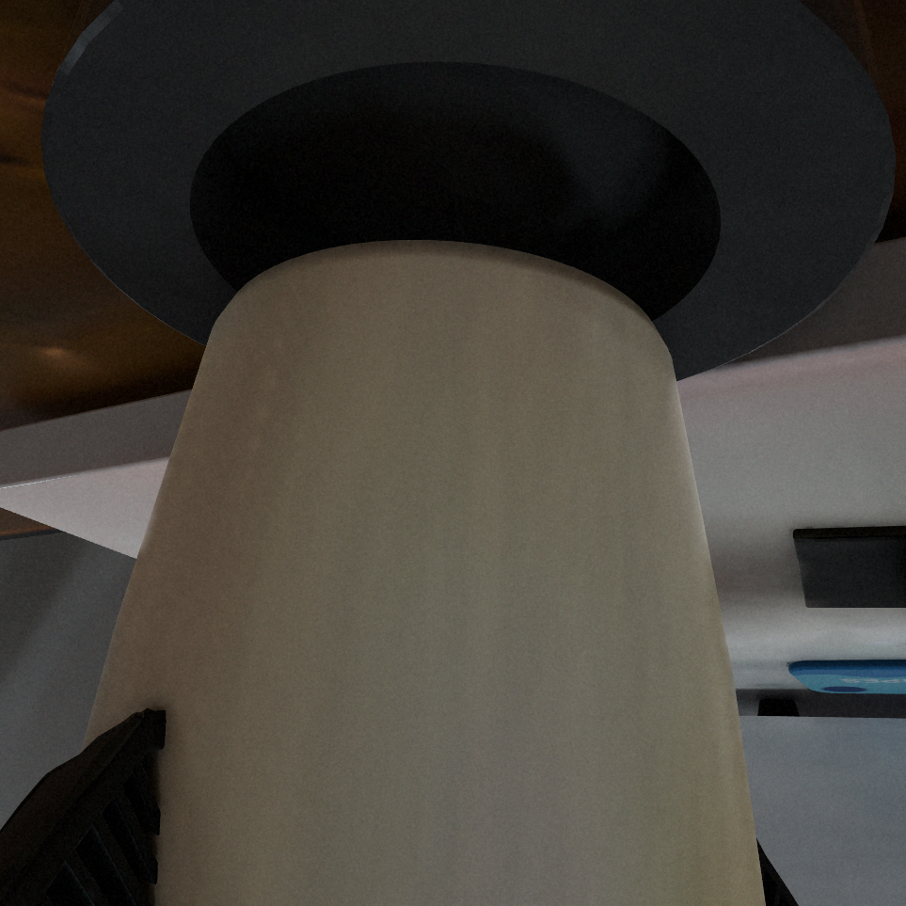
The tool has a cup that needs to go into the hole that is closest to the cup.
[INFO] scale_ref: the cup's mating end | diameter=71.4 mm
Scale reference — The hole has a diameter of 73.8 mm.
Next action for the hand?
Move the cup 14.7 mm toward the camera. Then slide it straight in.

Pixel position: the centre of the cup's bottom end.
(437, 347)

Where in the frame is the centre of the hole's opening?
(447, 248)

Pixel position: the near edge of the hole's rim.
(459, 62)

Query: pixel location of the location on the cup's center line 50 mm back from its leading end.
(414, 700)

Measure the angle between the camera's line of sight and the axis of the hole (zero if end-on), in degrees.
56°

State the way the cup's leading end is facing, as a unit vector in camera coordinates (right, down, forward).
[0.09, -0.87, 0.48]

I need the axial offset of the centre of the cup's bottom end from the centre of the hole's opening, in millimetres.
8.5 mm

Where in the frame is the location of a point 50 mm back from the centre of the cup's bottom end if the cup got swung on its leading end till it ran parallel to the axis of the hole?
(414, 699)

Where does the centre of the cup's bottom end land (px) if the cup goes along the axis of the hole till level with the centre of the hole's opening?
(441, 299)
